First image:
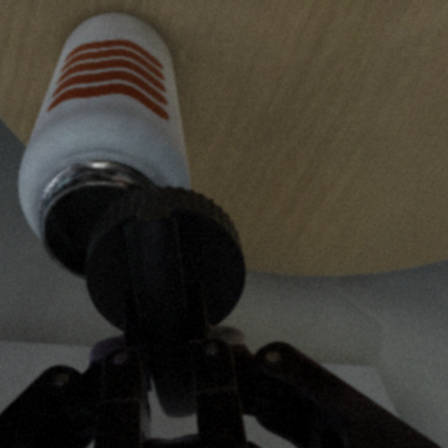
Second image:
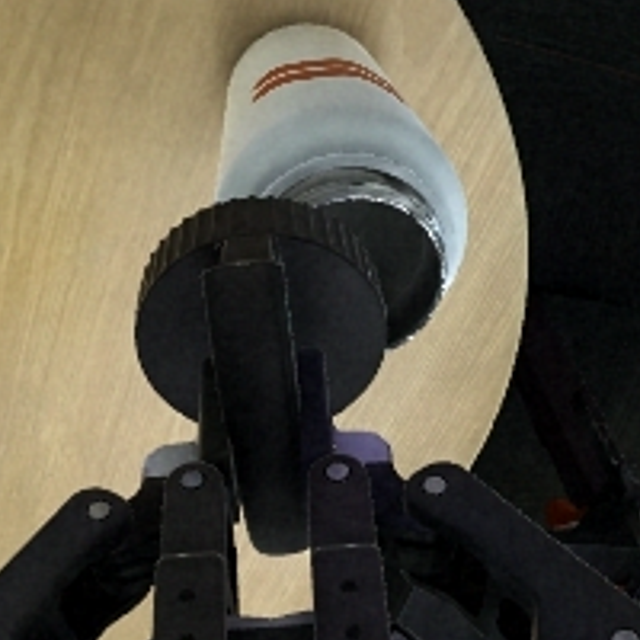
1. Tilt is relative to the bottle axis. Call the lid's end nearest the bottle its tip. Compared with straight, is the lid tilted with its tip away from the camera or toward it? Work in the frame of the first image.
It's tilted with its tip away from the camera.
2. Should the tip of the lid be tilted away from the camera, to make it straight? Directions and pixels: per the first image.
No
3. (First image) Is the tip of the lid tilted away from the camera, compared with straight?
Yes
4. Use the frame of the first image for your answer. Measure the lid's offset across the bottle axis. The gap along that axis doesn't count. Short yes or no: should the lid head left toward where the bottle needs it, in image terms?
Yes
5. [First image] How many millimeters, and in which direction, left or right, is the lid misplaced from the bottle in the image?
29.2 mm, right
